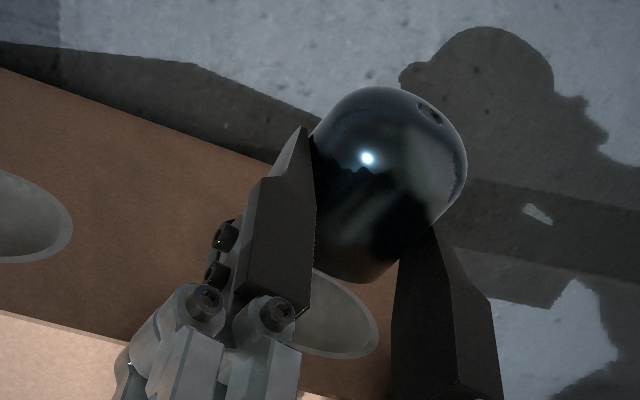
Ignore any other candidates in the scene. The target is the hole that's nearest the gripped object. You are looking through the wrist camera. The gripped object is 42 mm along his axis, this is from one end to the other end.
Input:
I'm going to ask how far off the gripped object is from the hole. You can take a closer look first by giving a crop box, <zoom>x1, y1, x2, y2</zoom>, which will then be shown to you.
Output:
<zoom>100, 10, 490, 400</zoom>
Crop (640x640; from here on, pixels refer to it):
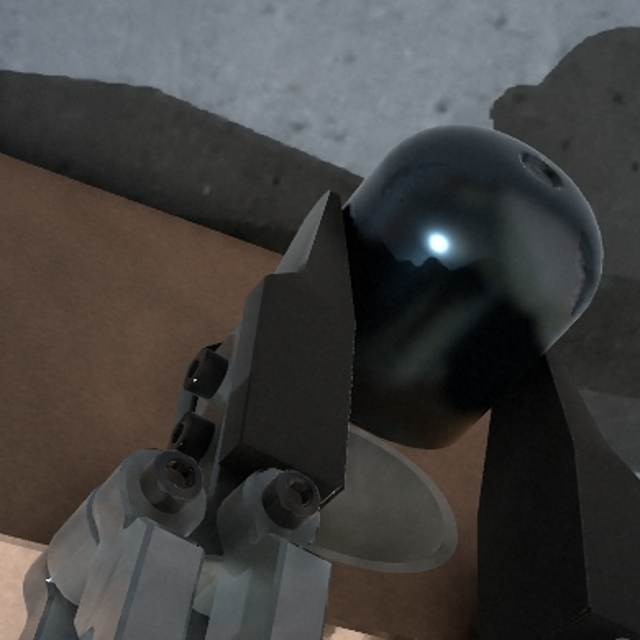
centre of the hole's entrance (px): (332, 482)
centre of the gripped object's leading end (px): (369, 363)
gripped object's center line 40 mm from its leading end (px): (533, 179)
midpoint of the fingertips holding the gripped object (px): (424, 263)
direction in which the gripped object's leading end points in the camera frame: [-0.56, 0.66, 0.51]
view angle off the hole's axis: 58°
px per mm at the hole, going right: 6.6
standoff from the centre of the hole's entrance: 15.0 mm
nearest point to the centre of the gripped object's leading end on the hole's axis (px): (375, 406)
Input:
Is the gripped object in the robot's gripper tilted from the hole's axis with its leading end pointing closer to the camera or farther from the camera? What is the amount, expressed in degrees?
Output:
farther, 7°
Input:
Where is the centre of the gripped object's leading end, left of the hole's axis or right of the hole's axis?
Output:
left
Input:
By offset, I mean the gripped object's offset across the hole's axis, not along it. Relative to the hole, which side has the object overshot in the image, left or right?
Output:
Left
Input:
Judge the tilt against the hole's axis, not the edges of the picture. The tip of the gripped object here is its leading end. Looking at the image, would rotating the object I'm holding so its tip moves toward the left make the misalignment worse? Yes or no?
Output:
Yes
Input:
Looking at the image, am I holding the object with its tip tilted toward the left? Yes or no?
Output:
Yes
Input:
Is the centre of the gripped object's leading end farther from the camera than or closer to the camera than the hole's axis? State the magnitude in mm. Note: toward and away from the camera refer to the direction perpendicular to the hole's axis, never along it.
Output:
farther, 11.3 mm
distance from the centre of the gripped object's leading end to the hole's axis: 11.9 mm
